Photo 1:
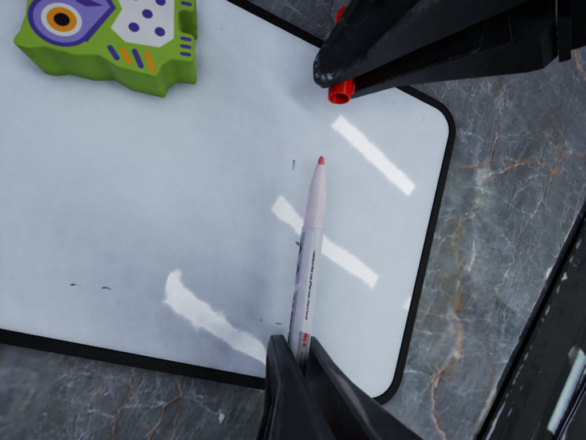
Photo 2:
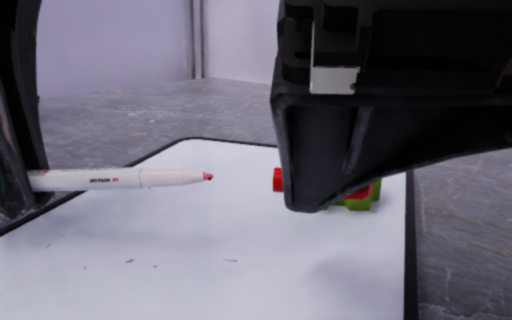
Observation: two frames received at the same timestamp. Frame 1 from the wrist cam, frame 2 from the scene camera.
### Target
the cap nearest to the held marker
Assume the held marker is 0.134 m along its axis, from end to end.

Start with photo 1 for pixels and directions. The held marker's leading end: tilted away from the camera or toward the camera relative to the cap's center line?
toward
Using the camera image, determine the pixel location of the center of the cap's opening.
(339, 98)
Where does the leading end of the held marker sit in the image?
(321, 156)
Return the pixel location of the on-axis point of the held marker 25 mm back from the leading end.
(315, 210)
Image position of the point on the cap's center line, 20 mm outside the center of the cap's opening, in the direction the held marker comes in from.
(334, 140)
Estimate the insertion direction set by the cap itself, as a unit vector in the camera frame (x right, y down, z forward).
[0.12, -0.99, 0.08]
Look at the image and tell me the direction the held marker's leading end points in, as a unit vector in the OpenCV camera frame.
[0.12, -0.99, 0.01]
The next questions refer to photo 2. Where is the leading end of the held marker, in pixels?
(213, 176)
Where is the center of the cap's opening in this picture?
(274, 179)
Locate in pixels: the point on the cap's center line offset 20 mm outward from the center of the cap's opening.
(228, 177)
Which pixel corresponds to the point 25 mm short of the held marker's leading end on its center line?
(159, 177)
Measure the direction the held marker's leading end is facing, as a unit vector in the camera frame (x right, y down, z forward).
[0.99, -0.03, -0.15]
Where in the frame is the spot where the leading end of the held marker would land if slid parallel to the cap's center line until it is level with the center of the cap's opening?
(275, 179)
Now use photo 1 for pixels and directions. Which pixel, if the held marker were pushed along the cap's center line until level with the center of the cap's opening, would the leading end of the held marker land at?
(328, 97)
